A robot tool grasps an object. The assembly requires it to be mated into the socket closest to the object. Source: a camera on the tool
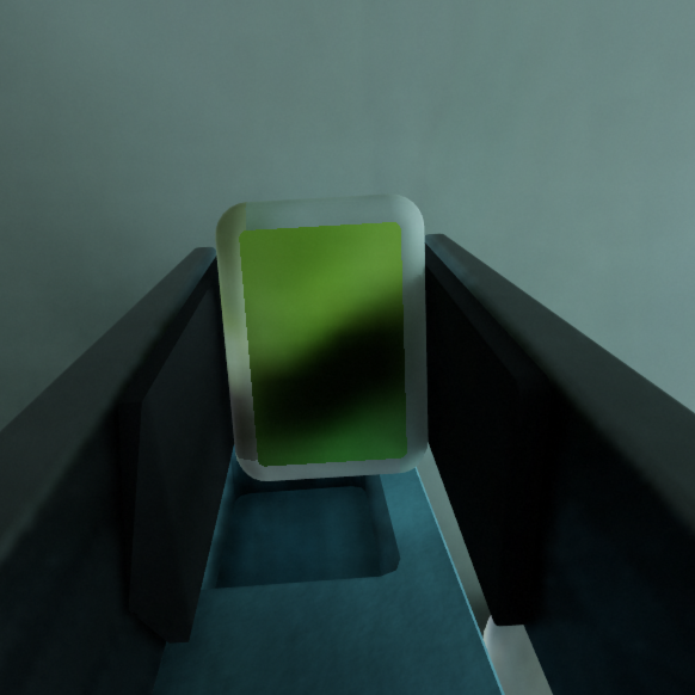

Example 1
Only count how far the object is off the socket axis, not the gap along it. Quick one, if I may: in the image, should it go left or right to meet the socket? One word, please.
left
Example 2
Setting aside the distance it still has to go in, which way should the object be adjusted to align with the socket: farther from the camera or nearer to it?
Nearer
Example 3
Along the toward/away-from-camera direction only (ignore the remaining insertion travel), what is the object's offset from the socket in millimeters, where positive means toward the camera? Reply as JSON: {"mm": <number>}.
{"mm": -4}
